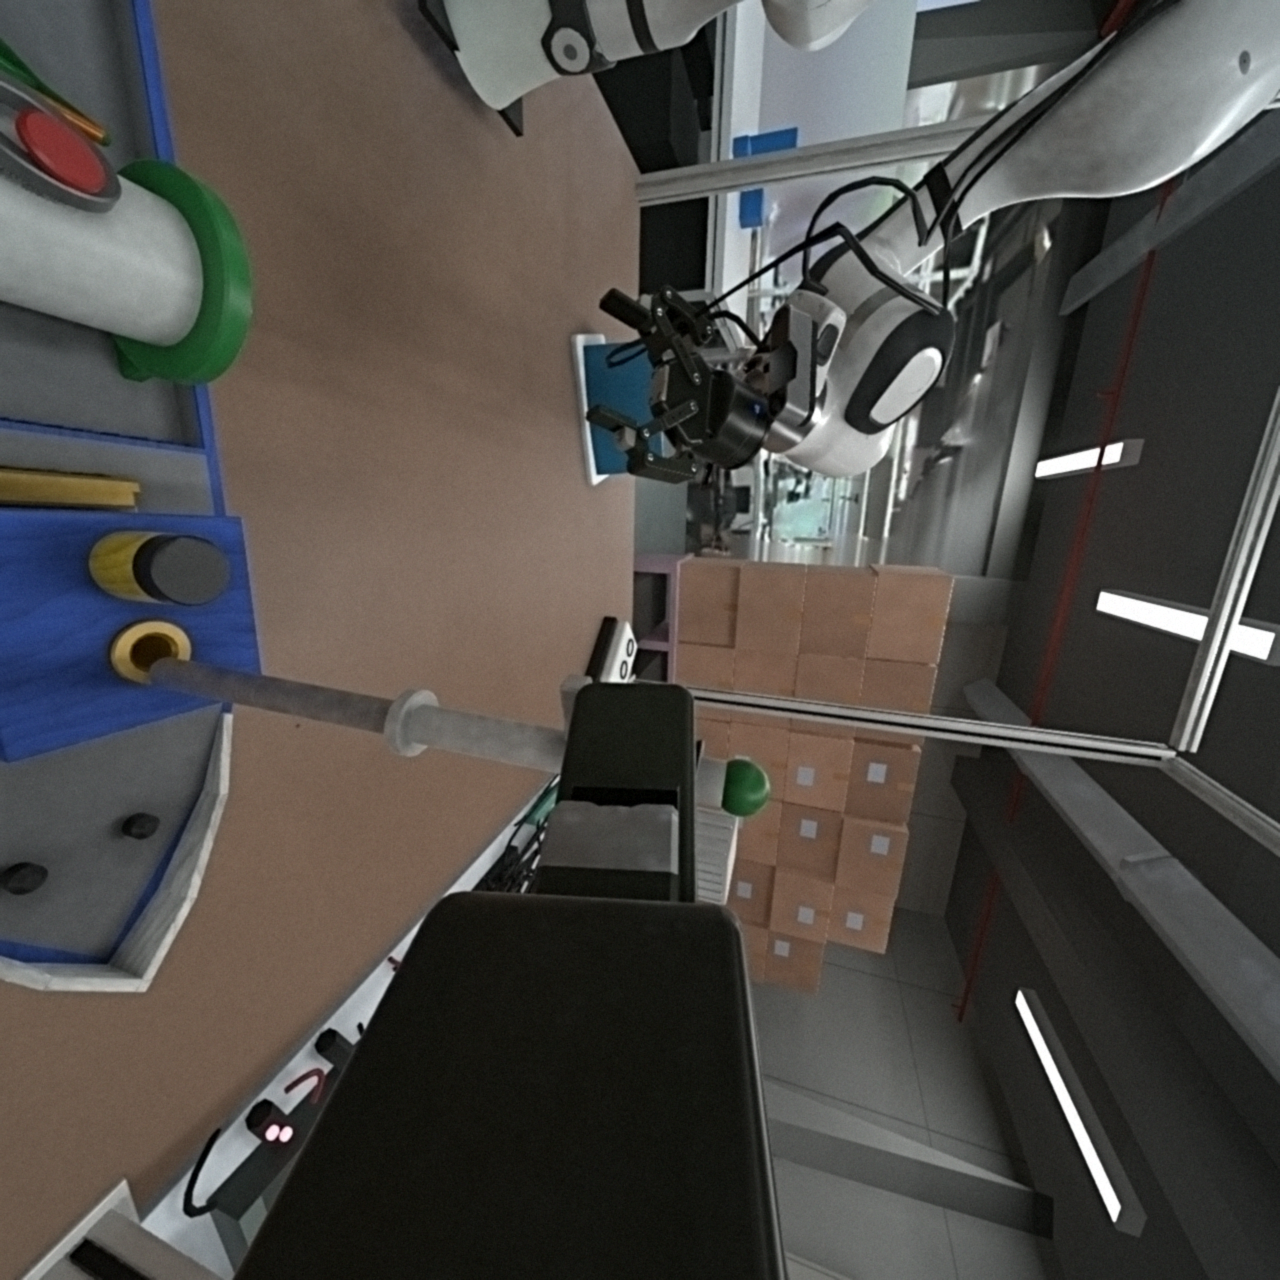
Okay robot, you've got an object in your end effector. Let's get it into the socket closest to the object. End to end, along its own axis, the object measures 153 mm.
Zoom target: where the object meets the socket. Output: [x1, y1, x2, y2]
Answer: [120, 590, 260, 730]
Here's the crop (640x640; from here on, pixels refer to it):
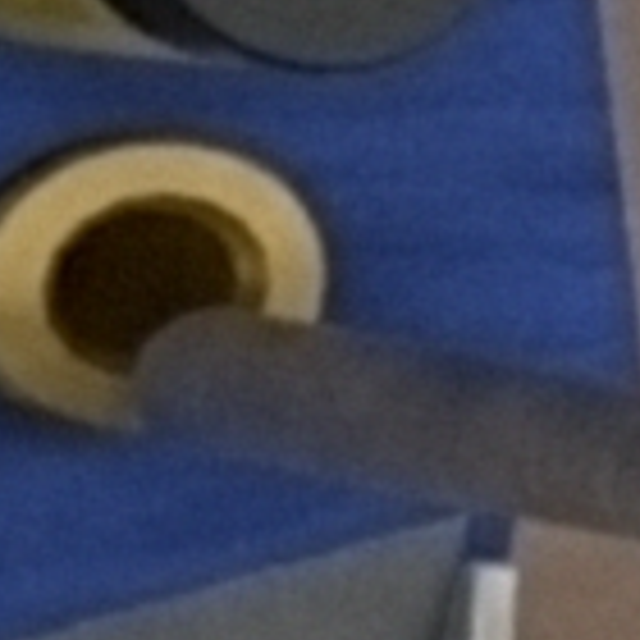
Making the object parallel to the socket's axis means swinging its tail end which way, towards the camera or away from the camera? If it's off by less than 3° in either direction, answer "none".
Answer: towards
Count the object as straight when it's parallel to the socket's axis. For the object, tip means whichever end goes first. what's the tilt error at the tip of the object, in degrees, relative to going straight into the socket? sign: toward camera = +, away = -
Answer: +5°
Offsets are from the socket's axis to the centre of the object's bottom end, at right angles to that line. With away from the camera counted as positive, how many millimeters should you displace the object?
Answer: -1 mm
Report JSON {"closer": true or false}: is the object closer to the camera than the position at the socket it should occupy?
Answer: {"closer": false}
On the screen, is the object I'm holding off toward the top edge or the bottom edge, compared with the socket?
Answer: bottom
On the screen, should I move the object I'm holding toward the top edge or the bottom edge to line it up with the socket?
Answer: top
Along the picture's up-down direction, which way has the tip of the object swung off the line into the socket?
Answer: Upward
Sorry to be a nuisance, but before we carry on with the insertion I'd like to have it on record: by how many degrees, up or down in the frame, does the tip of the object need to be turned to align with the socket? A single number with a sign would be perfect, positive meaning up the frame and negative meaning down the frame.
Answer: -2°
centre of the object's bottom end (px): (188, 373)
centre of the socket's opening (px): (160, 286)
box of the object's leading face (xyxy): [110, 308, 261, 438]
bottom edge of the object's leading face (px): (164, 437)
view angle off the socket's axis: 30°
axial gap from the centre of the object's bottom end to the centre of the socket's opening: 2 mm
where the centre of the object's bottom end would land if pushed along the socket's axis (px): (160, 368)
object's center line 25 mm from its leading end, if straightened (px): (510, 426)
